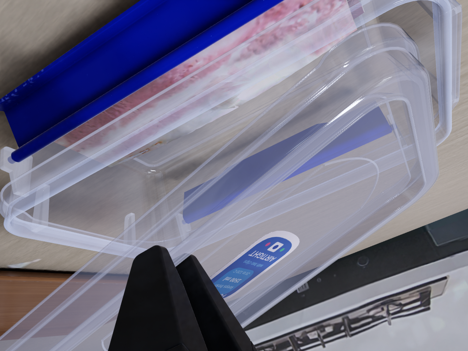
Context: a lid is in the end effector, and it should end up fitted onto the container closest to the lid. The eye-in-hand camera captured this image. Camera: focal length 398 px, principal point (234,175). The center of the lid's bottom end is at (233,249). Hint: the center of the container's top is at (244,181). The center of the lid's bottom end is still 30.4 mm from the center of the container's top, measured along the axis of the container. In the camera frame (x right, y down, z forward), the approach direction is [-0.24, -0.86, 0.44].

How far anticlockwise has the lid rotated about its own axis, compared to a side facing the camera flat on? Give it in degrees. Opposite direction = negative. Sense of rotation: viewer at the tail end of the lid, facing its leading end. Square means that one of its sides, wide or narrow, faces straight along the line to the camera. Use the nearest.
+19

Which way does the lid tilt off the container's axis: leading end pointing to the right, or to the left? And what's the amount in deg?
Left, 15°

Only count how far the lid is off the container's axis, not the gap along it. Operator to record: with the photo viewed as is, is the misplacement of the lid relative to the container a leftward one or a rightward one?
Leftward

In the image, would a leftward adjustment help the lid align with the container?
No

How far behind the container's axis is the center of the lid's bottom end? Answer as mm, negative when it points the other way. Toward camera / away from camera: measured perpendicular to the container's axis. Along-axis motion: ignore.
+6

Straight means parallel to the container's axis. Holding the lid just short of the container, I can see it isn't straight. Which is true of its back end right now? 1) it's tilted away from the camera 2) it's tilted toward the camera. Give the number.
2

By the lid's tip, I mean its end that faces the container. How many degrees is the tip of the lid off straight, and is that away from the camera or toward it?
6°, away from the camera

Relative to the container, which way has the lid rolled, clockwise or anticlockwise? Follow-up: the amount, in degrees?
0°
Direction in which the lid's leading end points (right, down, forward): [-0.47, -0.72, 0.51]
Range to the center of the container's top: 19.9 cm
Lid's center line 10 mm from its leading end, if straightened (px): (238,269)
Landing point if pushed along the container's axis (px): (218,193)
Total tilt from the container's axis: 16°
